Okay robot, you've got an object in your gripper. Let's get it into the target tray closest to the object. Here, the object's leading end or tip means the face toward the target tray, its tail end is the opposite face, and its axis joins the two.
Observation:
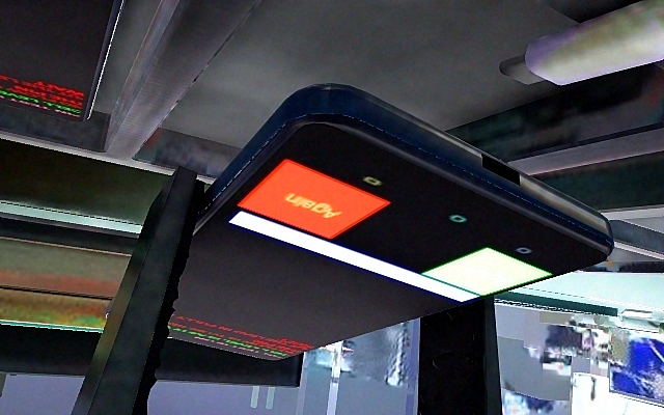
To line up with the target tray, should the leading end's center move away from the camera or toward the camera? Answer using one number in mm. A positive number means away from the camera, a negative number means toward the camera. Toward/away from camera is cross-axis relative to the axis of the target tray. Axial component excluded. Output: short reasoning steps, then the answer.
Leading end at x=287, y=271, target tray at x=327, y=143
Gap along the axis ≈ 39.6 mm
Pushed straight in, it lands at x=305, y=142
Its miss has a component of 1.4 px away from the camera
Scale that way ≈ 0.96 px/mm
Offset = 1.4 / 0.96 = 1.5 mm
=> -1.5
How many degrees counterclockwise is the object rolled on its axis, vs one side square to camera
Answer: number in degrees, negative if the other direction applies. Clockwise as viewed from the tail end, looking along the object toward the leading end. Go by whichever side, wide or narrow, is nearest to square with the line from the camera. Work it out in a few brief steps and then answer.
Across its leading end, its midline runs from x=167, y=233 to x=386, y=302
Square to the camera, that would run from x=163, y=253 to x=407, y=289
So it's rolled about 24° clockwise
=> -24
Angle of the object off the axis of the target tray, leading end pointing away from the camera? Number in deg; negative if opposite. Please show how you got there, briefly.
If it were straight, the object would be seen about 88° from end-on
It's seen about 69° from end-on
Its tail end leans 88 - 69 = 19° toward the camera, so its leading end points away from the camera
=> +19
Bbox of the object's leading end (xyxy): [109, 58, 622, 342]
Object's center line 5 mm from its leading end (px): x=285, y=288
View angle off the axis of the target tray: 73°
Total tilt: 18°
